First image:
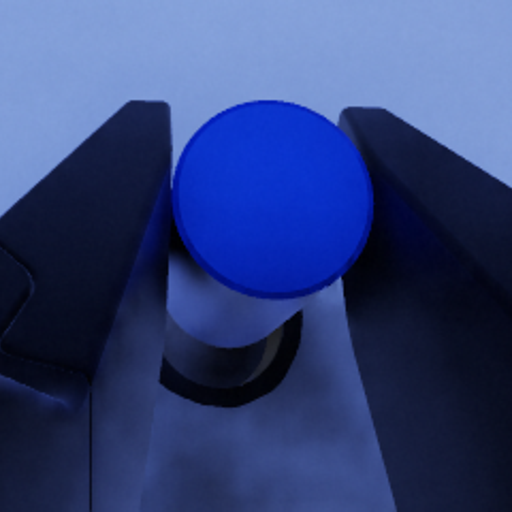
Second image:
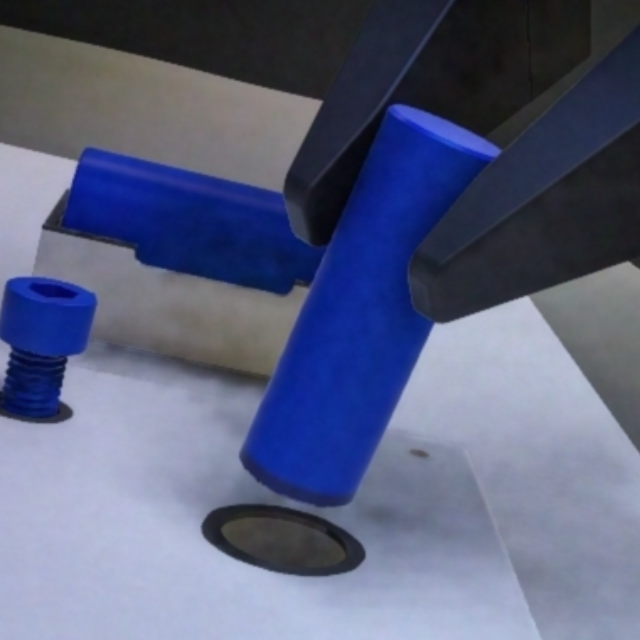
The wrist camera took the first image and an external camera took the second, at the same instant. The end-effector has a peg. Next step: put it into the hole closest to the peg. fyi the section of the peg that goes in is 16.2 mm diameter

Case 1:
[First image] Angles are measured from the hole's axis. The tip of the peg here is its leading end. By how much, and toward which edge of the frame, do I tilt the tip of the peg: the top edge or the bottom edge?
3° toward the bottom edge
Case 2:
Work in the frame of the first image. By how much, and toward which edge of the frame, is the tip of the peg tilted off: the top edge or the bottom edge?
3° toward the top edge
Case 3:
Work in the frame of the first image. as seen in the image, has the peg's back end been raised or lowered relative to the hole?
it's been lowered.
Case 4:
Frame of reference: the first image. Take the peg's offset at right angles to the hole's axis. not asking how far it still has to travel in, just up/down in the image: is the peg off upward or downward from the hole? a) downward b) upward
b
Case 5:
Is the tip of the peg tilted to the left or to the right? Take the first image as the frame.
The tip is tilted to the right.
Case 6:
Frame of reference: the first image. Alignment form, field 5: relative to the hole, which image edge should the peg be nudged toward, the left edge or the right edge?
Right edge
